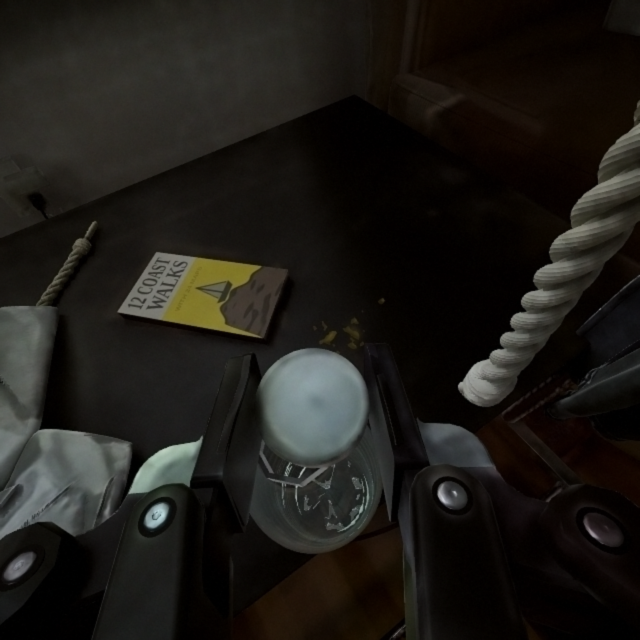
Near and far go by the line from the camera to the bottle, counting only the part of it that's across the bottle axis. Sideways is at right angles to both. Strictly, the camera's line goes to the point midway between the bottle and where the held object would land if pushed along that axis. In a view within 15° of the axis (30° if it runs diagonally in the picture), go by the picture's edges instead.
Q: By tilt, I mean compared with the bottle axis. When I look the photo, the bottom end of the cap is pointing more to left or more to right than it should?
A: right
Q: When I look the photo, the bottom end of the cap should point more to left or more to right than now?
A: left
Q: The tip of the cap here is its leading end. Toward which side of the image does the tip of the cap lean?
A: Right
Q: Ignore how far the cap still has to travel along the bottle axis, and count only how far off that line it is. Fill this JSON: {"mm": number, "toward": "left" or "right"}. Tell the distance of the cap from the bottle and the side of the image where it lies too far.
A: {"mm": 9.3, "toward": "right"}
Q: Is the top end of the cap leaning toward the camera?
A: Yes
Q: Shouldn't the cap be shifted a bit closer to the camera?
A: Yes
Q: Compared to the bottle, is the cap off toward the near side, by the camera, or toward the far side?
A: Toward the far side, 1.8 mm.
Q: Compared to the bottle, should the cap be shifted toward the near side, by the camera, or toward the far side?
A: Toward the near side, 1.8 mm.
